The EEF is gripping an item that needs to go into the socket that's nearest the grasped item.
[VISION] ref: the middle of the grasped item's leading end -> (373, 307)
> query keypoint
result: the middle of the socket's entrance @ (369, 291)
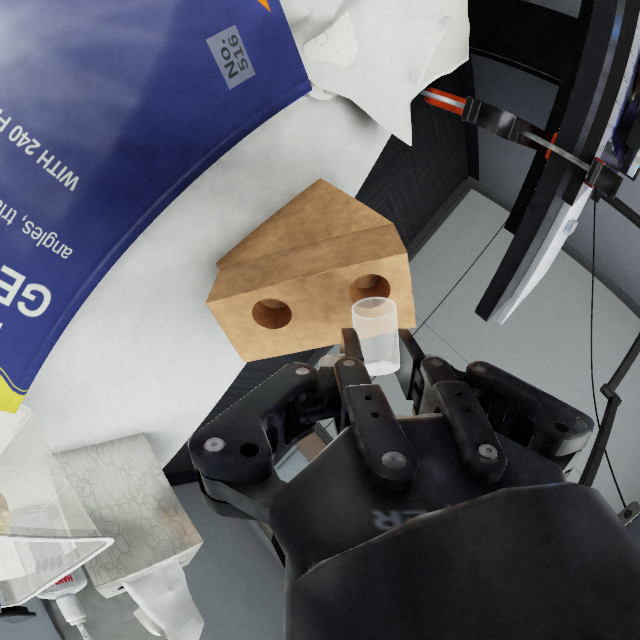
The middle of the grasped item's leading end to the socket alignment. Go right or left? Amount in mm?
0 mm

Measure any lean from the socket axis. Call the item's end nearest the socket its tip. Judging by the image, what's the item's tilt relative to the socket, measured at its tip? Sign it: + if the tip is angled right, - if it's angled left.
6.7°

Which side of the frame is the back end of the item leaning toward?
Left

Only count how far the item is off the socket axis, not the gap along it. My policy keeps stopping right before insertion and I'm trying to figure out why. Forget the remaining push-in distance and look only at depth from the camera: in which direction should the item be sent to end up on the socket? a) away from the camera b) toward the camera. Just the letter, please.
a

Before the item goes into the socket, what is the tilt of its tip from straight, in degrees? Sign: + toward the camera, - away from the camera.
+21.0°

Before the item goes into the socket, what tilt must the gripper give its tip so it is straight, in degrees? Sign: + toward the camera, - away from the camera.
-21.0°

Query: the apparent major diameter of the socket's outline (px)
42 px

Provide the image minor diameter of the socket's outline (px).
34 px

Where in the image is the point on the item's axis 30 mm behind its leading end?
(377, 361)

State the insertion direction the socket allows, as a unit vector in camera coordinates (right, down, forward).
[-0.01, -0.66, 0.75]

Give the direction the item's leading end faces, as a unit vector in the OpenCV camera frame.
[0.01, -0.89, 0.45]

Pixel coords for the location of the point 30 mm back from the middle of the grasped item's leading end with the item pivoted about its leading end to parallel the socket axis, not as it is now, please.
(382, 348)

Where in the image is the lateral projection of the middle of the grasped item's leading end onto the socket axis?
(373, 311)

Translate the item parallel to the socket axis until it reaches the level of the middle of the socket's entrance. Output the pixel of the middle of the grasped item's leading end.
(369, 288)
